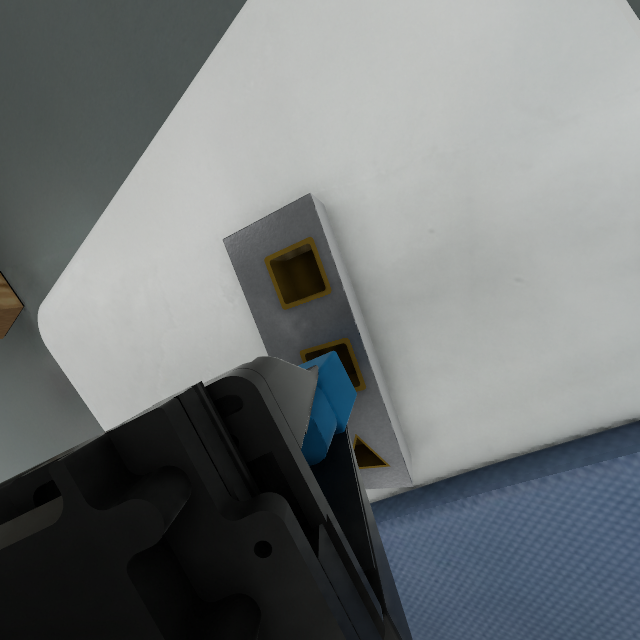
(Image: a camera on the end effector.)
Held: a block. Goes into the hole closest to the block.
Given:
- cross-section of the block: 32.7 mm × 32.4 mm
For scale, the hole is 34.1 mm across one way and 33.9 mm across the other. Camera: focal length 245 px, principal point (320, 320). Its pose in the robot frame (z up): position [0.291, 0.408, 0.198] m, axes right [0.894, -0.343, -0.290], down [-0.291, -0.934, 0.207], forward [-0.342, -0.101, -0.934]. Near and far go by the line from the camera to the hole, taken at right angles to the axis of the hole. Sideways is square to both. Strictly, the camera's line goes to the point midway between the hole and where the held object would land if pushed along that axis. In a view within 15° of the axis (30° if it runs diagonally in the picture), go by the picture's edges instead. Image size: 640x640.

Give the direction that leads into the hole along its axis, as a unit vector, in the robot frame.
[0.00, 0.00, -1.00]
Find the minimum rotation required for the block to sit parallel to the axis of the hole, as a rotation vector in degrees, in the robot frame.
[1, -1, 0]
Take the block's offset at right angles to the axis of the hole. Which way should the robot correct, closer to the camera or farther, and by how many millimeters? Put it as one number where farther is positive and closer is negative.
+2.5 mm
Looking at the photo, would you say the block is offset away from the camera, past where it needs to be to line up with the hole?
No
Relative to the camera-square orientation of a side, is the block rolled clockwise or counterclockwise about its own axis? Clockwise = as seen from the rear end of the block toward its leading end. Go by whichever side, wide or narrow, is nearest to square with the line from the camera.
clockwise
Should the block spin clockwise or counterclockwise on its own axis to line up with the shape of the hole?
clockwise
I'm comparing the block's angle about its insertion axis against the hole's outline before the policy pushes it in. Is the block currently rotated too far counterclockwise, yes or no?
Yes.
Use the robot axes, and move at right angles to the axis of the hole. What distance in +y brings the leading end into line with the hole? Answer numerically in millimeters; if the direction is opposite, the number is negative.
-1.6
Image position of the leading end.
(324, 381)
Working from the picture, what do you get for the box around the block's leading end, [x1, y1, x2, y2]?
[293, 349, 358, 410]
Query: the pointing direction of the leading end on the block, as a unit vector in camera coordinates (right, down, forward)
[0.29, -0.19, 0.94]
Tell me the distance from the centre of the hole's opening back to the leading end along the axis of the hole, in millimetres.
23.5 mm
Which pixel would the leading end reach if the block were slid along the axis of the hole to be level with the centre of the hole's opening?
(333, 367)
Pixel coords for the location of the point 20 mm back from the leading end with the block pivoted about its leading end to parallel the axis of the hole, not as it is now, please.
(315, 396)
